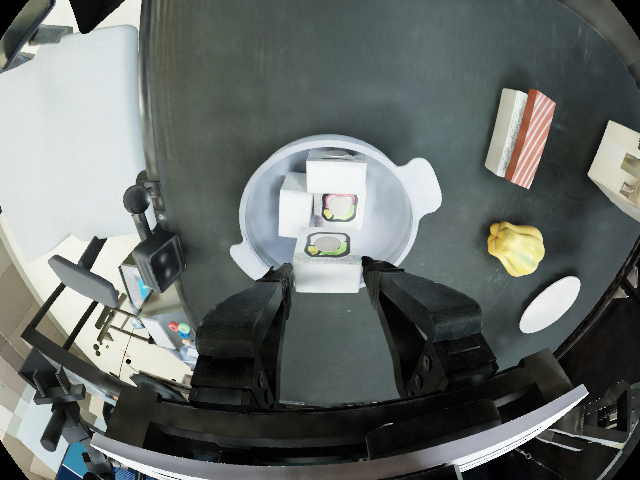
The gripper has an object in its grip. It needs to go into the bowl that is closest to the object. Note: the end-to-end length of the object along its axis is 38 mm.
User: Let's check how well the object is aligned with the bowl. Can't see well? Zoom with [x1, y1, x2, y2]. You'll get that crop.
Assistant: [140, 80, 460, 400]
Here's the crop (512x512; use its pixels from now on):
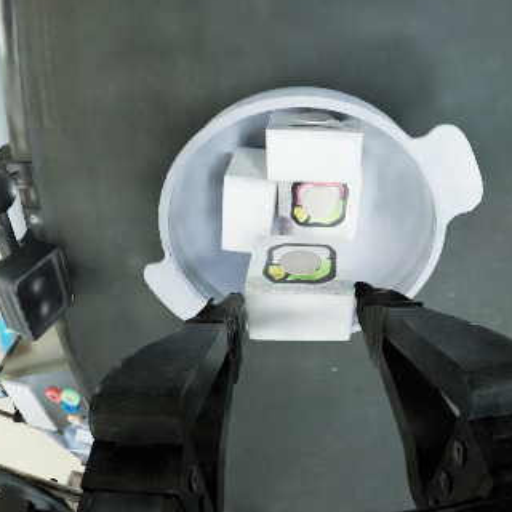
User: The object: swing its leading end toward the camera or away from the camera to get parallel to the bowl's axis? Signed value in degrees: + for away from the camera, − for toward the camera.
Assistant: -1
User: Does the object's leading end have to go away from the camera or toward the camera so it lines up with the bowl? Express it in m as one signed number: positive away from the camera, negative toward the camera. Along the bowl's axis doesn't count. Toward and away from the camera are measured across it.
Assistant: -0.0079
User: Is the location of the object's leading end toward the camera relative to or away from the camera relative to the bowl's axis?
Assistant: Away
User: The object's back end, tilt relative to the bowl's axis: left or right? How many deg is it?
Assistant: 0°
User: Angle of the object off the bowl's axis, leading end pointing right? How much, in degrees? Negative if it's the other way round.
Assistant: 0
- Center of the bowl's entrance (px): (302, 239)
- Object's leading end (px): (301, 257)
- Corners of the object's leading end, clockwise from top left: (255, 235), (346, 235), (344, 278), (258, 277)
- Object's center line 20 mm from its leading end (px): (300, 287)
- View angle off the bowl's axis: 32°
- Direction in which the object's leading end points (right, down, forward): [0.04, -0.56, 0.83]
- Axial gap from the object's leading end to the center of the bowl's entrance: 0.0016 m
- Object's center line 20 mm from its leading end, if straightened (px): (300, 287)
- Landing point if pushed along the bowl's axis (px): (301, 255)
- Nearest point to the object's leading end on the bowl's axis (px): (302, 241)
